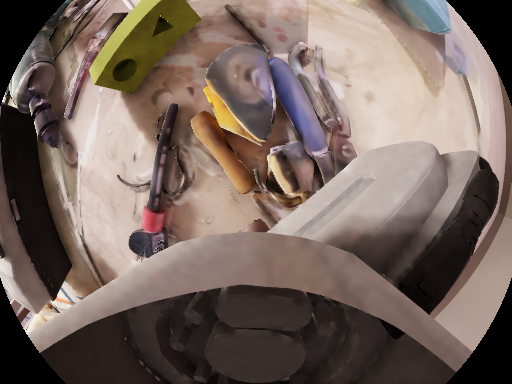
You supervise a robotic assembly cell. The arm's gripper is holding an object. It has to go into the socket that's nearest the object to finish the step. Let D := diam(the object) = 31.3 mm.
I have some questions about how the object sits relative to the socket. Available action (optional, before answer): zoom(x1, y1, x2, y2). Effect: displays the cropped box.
zoom(40, 10, 330, 300)
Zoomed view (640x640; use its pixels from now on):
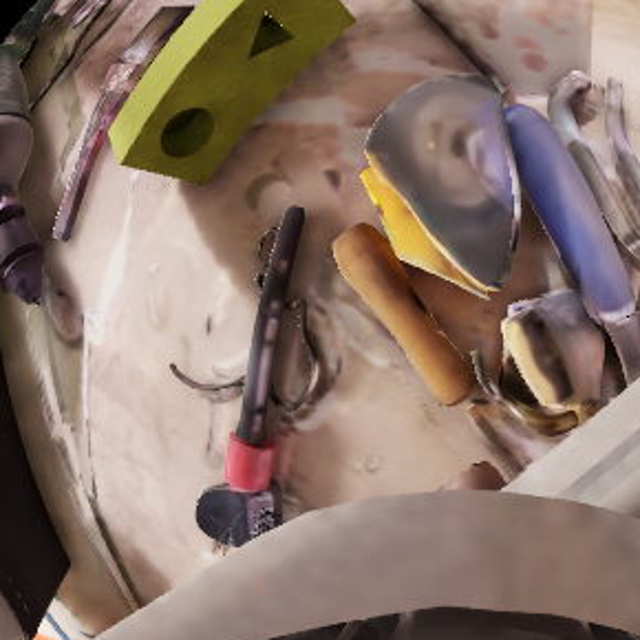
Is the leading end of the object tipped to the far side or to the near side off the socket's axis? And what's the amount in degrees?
16° to the far side
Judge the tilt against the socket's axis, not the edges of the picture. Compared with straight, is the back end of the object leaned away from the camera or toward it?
Toward the camera
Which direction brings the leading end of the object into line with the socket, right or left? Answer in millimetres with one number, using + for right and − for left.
-7
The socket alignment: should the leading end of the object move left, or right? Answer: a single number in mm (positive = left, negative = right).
7
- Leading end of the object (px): (454, 479)
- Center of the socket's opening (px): (187, 133)
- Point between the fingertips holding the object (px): (489, 518)
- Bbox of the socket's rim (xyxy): [160, 107, 214, 158]
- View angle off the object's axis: 82°
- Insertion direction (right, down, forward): [-0.62, -0.78, -0.03]
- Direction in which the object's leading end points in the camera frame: [-0.60, -0.76, 0.25]
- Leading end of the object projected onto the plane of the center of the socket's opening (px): (198, 125)
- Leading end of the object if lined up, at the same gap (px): (440, 490)
